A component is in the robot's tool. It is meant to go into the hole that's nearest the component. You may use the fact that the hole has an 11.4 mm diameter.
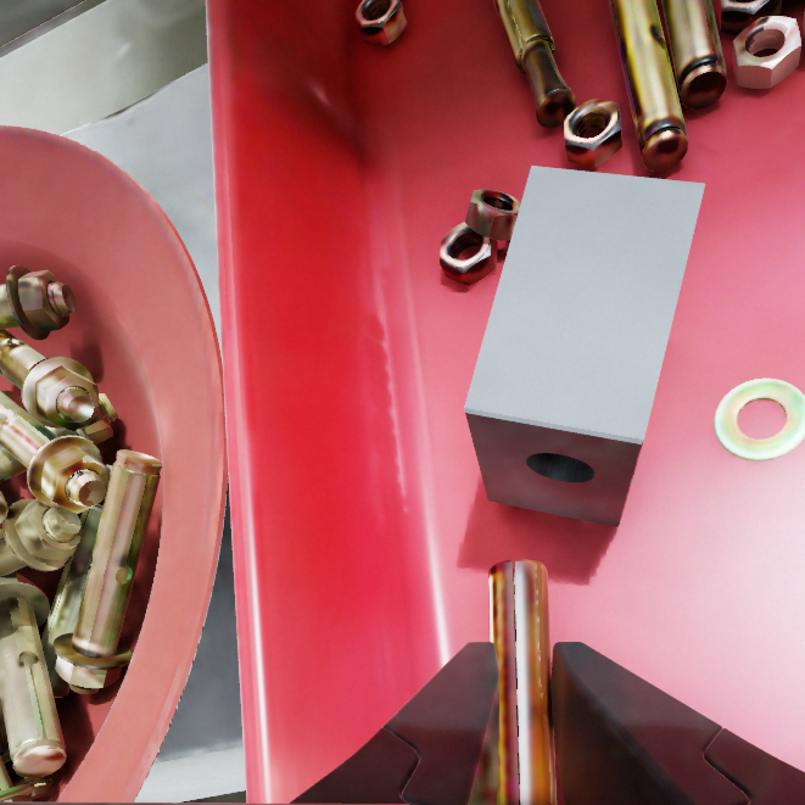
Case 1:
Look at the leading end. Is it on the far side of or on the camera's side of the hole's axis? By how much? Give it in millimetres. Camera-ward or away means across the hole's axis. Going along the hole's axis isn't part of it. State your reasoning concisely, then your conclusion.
Leading end at [517, 569], hole at [560, 468]
Gap along the axis ≈ 17.9 mm
Pushed straight in, it lands at [544, 465]
Its miss has a component of 0.7 px away from the camera
Scale that way ≈ 2.25 px/mm
Offset = 0.7 / 2.25 = 0.3 mm
Answer: far side, 0.3 mm
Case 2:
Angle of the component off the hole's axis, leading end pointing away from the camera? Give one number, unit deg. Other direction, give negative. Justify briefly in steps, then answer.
If it were straight, the component would be seen about 77° from end-on
It's seen about 69° from end-on
Its rear end leans 77 - 69 = 8° towards the camera, so its leading end points away from the camera
Answer: 8
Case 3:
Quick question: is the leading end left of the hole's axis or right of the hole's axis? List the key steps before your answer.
Leading end at [517, 569], hole at [560, 468]
Gap along the axis ≈ 17.9 mm
Pushed straight in, it lands at [544, 465]
Its miss has a component of 16.0 px left
Scale that way ≈ 6.17 px/mm
Offset = 16.0 / 6.17 = 2.6 mm
Answer: left
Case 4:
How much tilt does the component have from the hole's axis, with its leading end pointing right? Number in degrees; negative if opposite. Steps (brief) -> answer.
Leading end at [517, 569]
30 mm back along its center line: [522, 759]
If it were straight, that would be at [470, 752]
The difference has a component of 51.9 px right
At about 6.67 px/mm, that's 51.9 / 6.67 = 7.8 mm
Its rear end leans asin(7.8 / 30) = 15° that way, so its leading end points left
Answer: -15
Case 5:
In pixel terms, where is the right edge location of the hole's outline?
[595, 476]
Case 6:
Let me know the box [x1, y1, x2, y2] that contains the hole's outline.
[525, 453, 595, 482]
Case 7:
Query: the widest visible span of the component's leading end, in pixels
59 px
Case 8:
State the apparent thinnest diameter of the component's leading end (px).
20 px
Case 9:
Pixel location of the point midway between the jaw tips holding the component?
[515, 676]
